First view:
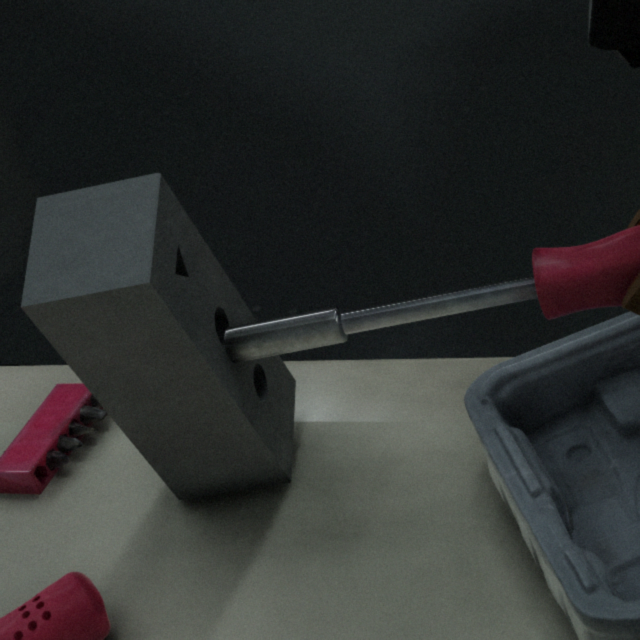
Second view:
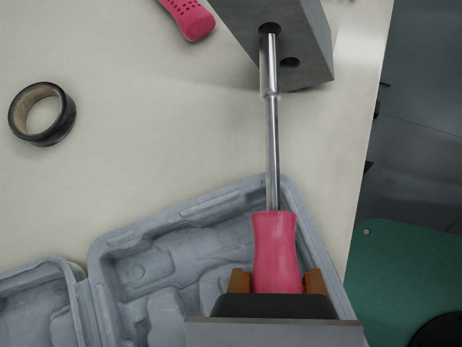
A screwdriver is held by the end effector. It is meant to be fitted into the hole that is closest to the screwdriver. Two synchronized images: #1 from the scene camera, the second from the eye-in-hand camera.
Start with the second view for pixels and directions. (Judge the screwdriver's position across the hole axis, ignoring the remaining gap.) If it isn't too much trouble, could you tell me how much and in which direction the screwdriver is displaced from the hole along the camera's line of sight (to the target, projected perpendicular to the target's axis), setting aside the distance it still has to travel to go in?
6 mm away from the camera
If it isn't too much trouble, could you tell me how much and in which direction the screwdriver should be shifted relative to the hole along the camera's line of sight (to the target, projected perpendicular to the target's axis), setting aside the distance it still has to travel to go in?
6 mm toward the camera
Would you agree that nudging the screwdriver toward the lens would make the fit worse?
No
